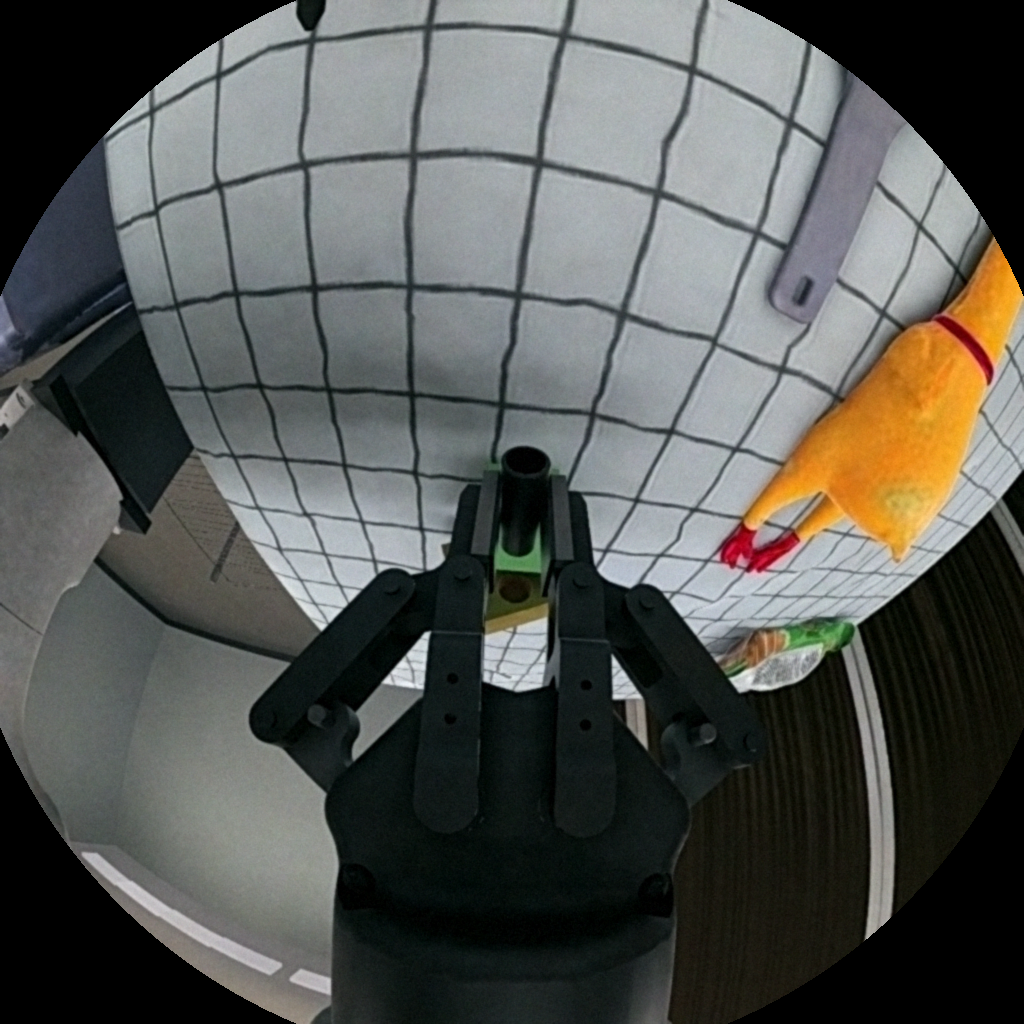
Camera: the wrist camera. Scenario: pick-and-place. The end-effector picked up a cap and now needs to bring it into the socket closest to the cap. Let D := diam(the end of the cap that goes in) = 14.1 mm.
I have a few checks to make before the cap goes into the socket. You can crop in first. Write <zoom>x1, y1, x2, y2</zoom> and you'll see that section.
<zoom>420, 430, 640, 650</zoom>
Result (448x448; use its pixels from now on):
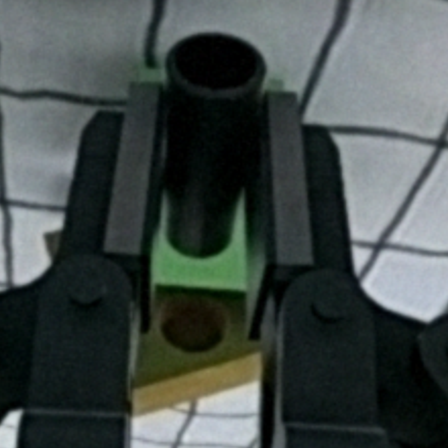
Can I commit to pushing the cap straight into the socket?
No. Tilt the cap's tail end 2 degrees to the near side, pivoting on its leading end. Shift the cap 1.4 mm right and 4.5 mm to the far side. Then slide it straight in.
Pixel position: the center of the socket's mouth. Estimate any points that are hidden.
(193, 321)
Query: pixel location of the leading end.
(198, 232)
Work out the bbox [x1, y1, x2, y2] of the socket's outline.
[159, 292, 227, 352]
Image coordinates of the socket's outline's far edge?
(197, 292)
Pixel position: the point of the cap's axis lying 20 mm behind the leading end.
(205, 163)
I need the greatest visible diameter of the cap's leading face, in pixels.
70 px
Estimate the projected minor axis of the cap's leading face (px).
55 px
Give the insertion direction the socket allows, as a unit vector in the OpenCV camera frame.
[-0.06, 0.64, 0.77]
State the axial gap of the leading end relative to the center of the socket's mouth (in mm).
45.0 mm
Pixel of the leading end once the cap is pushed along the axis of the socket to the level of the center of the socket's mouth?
(185, 336)
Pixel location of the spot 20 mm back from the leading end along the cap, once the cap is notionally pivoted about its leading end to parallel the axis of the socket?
(206, 166)
